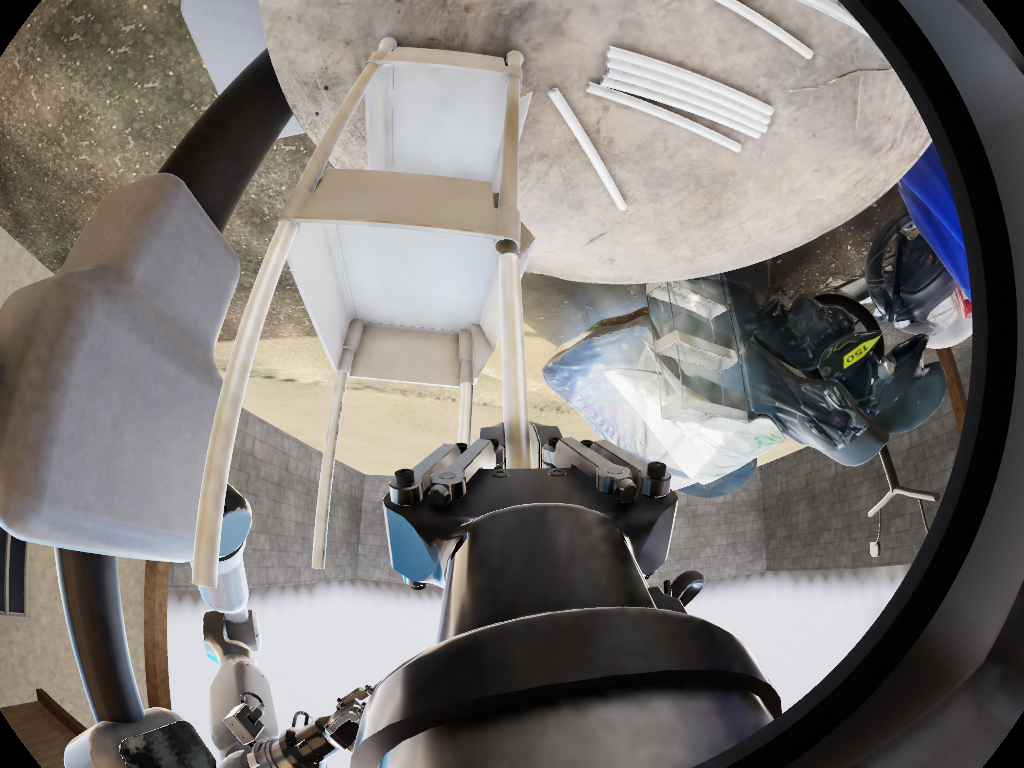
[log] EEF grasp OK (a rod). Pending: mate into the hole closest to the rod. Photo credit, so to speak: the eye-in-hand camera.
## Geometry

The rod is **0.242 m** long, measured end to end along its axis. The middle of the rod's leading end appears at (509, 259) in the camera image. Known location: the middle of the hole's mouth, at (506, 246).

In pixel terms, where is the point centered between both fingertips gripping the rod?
(516, 425)
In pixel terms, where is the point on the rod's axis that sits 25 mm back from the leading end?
(510, 288)
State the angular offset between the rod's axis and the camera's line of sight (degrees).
50
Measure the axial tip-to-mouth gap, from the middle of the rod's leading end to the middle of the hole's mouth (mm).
3
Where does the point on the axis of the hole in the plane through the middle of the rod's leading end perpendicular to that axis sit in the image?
(506, 250)
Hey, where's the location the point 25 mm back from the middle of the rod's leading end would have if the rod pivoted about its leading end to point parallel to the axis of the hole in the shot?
(508, 288)
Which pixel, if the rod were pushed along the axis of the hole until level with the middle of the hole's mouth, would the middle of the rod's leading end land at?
(509, 255)
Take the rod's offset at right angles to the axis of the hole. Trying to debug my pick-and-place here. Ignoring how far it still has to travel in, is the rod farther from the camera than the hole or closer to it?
Farther
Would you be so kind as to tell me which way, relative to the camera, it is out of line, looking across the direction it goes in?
Away from the camera
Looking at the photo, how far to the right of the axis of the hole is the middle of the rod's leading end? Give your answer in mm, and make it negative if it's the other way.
2
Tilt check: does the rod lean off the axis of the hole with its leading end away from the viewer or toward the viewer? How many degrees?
1° away
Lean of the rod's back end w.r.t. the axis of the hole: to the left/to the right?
right
